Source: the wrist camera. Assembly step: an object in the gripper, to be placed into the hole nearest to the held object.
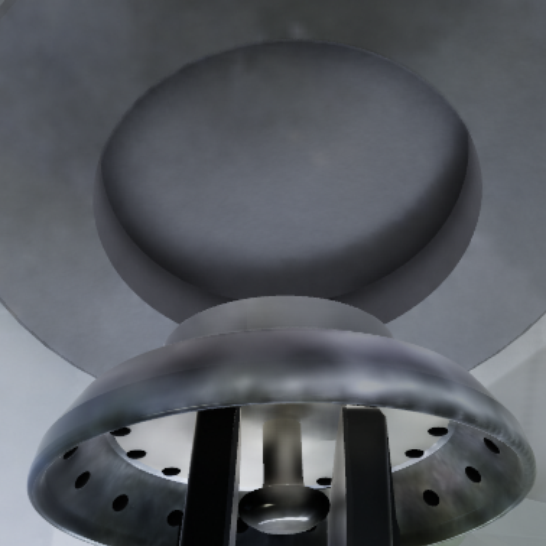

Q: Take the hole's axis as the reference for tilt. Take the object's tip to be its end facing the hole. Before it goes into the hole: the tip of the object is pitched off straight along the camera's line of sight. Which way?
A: Toward the lens
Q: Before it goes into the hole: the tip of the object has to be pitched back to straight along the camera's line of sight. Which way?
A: Away from the lens
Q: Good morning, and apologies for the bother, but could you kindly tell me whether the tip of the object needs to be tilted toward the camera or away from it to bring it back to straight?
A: Away
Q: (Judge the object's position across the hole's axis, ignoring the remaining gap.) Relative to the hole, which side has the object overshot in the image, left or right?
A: Left
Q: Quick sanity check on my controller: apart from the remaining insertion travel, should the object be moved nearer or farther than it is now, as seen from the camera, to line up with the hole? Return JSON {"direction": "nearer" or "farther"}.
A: {"direction": "nearer"}
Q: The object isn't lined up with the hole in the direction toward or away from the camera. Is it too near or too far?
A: Too far
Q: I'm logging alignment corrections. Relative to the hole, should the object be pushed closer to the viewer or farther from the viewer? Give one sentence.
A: It should be pushed closer to the viewer.
